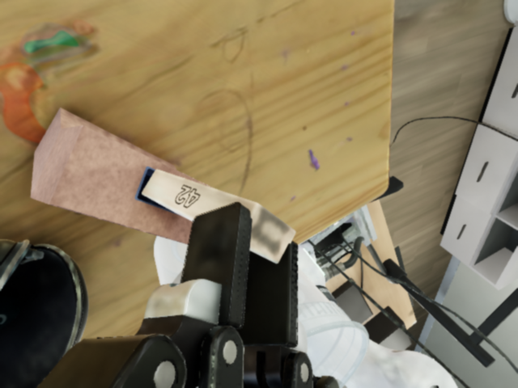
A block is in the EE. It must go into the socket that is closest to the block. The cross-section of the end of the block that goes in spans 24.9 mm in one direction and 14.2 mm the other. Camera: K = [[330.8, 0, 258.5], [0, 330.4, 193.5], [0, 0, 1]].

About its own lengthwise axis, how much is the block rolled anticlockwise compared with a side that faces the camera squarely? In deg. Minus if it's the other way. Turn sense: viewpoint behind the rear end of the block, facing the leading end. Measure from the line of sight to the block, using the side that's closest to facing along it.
-7

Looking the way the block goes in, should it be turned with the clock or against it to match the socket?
Against it

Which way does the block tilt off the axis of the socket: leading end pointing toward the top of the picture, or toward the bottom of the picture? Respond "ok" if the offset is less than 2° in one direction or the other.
up

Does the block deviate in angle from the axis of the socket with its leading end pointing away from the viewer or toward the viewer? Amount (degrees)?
away, 3°

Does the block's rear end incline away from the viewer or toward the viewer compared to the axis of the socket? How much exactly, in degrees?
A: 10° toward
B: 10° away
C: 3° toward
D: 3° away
C

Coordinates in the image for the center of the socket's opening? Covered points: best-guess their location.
(165, 192)

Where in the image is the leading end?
(168, 192)

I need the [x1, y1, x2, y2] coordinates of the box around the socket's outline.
[136, 167, 190, 214]

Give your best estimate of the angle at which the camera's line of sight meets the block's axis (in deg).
30°

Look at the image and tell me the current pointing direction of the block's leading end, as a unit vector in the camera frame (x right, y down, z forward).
[-0.67, -0.20, 0.72]

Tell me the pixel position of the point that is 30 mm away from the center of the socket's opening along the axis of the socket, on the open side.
(200, 197)

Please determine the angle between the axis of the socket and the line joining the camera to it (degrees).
31°

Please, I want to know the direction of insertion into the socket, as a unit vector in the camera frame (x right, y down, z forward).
[-0.73, -0.09, 0.68]

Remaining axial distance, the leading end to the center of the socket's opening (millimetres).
2.3 mm

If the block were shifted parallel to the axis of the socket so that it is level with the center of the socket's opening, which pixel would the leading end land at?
(165, 192)

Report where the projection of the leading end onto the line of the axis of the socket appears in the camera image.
(167, 192)
